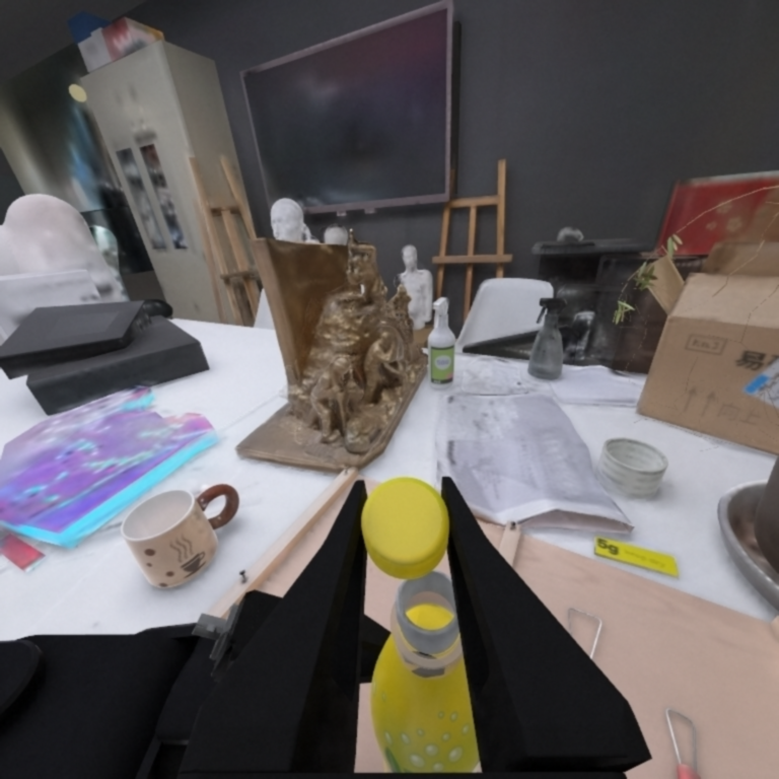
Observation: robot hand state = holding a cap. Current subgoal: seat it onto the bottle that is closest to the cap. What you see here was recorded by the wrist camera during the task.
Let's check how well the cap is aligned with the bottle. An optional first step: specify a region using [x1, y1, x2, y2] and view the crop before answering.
[330, 430, 560, 660]
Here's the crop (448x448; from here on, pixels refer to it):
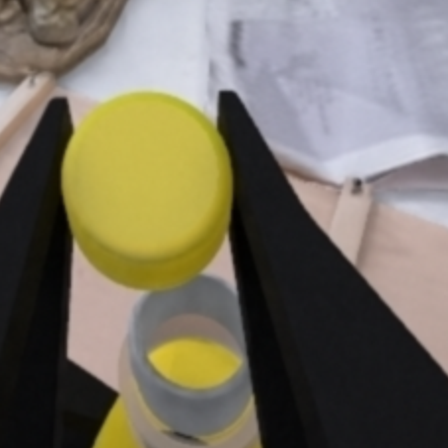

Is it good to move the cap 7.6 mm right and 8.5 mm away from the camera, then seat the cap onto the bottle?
No. That move goes the wrong way. Tilt the cap's rear end 21 degrees away from the camera, pivoting on its leading end. Move the cap 7.6 mm right and 8.5 mm toward the camera. Then slide it straight on.
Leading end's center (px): (148, 200)
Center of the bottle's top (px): (193, 327)
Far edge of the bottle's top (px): (188, 267)
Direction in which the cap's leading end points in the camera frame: [0.07, 0.65, 0.76]

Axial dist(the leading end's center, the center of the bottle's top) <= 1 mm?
No
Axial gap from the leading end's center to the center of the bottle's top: 27.4 mm
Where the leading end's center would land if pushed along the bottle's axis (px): (154, 286)
